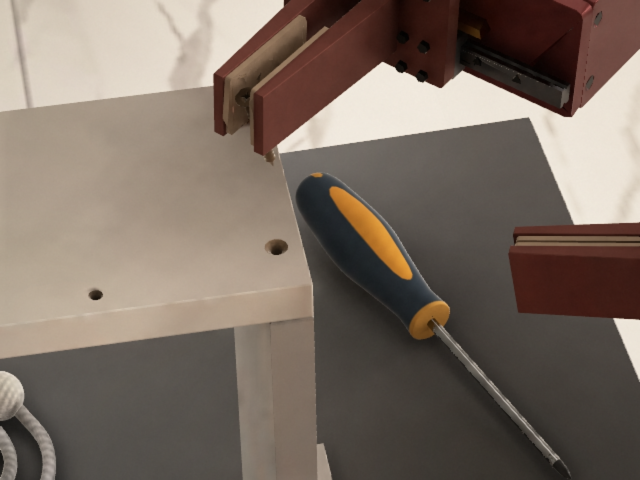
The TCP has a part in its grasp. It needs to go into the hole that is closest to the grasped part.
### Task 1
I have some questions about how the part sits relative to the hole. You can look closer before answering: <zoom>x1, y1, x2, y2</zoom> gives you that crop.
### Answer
<zoom>190, 130, 380, 320</zoom>
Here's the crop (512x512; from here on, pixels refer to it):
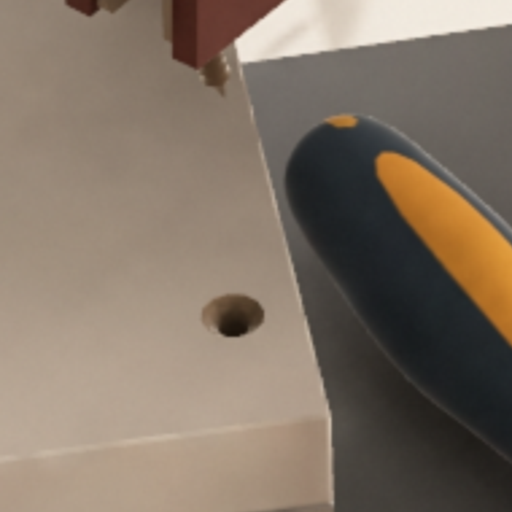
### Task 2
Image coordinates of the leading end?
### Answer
[224, 98]
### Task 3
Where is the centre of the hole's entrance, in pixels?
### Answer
[232, 315]
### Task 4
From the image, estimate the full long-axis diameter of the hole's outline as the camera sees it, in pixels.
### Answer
53
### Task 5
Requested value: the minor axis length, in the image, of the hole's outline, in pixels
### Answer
36
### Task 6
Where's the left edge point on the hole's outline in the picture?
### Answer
[205, 316]
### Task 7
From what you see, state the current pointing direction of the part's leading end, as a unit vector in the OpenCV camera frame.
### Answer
[0.21, 0.55, 0.81]
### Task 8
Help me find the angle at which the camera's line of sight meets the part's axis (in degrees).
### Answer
38
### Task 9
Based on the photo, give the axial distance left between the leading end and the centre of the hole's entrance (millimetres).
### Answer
35
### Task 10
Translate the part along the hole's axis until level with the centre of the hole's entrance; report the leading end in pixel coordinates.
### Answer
[233, 318]
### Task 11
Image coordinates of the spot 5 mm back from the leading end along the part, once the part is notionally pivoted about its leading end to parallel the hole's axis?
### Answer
[223, 65]
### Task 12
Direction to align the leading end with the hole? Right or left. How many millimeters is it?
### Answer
0 mm
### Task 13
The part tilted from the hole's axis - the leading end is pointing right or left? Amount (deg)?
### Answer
12 deg right
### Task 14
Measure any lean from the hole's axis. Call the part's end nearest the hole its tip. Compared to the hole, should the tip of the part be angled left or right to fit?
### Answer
Left.
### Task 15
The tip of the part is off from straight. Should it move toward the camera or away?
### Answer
toward
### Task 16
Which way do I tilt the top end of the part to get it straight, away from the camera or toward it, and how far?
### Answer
Away from the camera, 13 degrees
